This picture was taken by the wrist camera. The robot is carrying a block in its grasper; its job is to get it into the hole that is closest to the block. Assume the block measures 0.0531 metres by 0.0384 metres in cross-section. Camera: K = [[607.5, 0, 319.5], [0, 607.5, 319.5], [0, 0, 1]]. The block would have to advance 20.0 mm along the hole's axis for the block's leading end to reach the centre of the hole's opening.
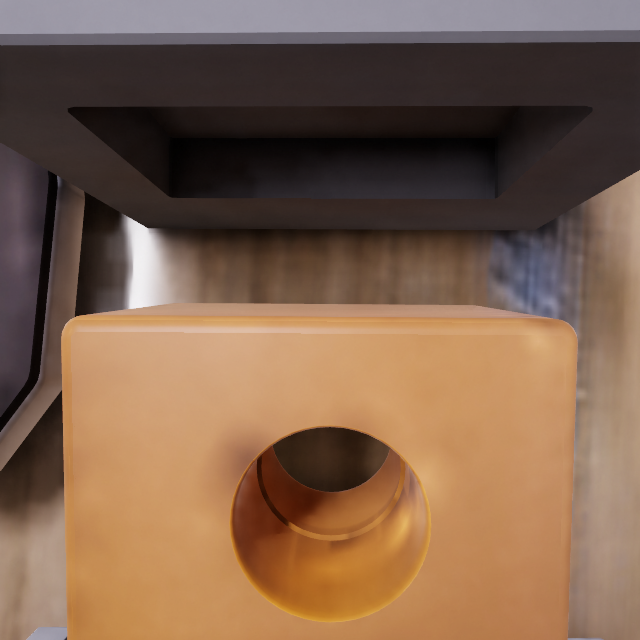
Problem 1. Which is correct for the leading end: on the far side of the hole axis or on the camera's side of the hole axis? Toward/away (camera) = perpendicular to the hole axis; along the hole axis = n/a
Camera's side
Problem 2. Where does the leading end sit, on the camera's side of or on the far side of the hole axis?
Camera's side
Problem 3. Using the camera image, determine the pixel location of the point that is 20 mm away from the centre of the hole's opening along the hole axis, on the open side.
[328, 309]
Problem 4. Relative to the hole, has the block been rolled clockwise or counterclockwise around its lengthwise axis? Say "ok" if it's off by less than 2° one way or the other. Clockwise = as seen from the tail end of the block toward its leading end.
ok
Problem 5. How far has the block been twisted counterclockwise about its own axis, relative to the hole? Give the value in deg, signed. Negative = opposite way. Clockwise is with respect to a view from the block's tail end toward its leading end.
-0.7
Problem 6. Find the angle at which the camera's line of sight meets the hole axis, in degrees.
73.6°
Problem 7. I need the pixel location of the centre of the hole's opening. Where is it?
[329, 163]
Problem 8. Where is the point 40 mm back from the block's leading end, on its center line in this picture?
[319, 602]
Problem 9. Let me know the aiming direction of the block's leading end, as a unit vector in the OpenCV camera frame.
[0.01, -1.00, -0.06]
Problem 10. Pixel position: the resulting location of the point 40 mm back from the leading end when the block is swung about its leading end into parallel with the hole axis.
[317, 617]
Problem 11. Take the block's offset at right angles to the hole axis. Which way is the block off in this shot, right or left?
It's off to the left.
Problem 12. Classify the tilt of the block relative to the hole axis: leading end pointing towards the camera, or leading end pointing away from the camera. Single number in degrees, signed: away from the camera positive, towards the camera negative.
-5.6
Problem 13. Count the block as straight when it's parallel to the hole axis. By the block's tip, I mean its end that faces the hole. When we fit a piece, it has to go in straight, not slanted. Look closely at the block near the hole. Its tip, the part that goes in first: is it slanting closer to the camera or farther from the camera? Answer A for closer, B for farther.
A
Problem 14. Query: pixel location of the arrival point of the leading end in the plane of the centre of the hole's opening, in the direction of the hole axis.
[322, 158]
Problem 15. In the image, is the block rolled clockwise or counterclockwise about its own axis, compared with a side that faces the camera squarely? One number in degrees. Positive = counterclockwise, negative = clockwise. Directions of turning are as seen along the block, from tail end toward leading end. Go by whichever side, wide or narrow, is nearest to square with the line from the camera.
1.2
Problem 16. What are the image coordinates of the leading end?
[320, 309]
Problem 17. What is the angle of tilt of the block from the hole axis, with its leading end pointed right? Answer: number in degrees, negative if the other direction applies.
-0.2
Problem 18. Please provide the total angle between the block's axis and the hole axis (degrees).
5.6°
